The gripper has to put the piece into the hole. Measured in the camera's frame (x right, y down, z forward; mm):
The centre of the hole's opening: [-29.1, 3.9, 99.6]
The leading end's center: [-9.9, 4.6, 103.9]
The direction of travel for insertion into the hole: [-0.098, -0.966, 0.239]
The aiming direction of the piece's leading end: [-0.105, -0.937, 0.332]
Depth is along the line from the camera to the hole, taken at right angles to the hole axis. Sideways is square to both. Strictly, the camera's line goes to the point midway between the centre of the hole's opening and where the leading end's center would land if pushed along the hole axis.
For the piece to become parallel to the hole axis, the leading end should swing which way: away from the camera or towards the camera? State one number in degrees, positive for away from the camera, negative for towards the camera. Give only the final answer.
-6
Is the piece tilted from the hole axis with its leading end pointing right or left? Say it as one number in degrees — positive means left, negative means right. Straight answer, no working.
-1
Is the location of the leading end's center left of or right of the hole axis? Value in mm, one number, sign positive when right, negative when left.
19.5
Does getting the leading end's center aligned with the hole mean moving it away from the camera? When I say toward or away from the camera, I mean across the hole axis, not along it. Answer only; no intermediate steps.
No
